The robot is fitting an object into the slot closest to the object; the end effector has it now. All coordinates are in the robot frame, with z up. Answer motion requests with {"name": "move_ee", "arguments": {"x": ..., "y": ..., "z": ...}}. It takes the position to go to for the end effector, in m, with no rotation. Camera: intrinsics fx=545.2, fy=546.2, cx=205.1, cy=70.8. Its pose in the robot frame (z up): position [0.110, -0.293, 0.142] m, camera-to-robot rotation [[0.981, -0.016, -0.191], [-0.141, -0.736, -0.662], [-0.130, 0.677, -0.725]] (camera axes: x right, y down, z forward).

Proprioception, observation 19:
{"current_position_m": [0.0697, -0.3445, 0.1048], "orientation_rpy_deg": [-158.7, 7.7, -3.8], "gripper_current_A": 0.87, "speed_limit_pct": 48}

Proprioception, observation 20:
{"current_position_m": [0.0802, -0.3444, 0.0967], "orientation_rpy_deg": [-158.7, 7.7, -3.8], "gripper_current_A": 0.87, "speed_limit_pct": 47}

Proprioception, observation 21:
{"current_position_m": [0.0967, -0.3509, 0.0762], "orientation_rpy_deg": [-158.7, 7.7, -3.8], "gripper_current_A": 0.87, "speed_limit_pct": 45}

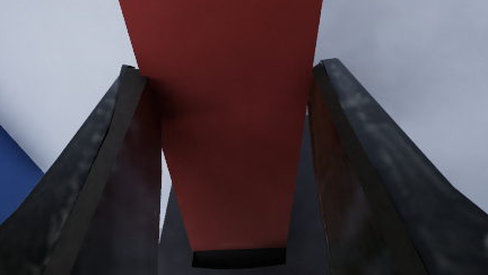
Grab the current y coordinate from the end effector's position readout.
-0.3509 m
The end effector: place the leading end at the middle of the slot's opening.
{"name": "move_ee", "arguments": {"x": 0.0957, "y": -0.3597, "z": 0.0765}}
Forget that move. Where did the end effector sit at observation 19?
[0.0697, -0.3445, 0.1048]
